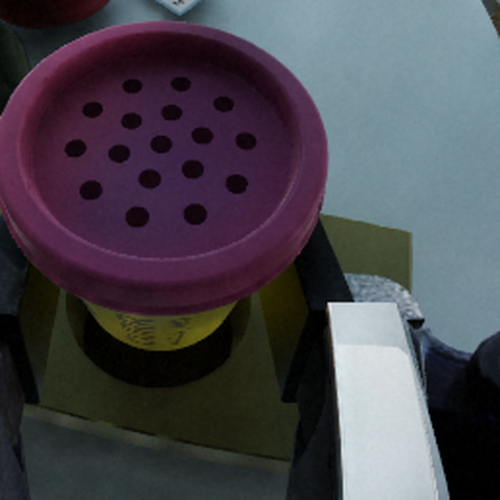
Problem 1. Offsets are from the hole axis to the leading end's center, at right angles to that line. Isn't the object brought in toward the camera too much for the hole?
No

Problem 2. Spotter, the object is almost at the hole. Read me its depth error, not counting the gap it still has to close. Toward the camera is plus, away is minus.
-4.9 mm
